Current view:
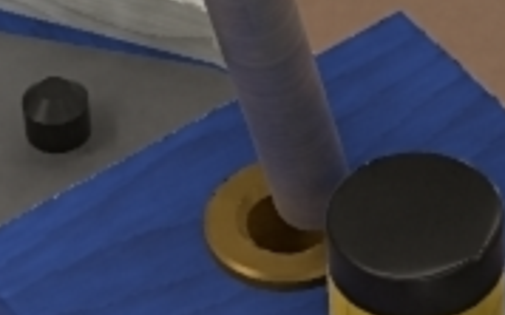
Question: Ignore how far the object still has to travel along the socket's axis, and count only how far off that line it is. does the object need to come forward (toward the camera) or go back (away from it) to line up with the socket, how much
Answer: back, 2 mm

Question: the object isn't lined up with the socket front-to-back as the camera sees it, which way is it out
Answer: forward, toward the camera

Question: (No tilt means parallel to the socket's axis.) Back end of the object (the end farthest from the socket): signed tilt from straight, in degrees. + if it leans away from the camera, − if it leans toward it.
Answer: -14°

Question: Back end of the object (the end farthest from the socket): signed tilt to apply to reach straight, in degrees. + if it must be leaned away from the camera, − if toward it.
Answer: 14°

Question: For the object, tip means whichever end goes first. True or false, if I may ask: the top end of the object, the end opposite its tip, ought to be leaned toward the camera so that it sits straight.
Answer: False

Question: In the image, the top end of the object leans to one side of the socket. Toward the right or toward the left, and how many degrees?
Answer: Toward the left, 8°

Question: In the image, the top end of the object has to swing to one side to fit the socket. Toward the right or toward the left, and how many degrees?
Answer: Toward the right, 8°

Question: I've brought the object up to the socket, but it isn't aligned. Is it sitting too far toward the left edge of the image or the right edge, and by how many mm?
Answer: The right edge, 3 mm

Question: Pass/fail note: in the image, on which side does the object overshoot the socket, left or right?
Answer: Right

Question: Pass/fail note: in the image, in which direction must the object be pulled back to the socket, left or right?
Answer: Left
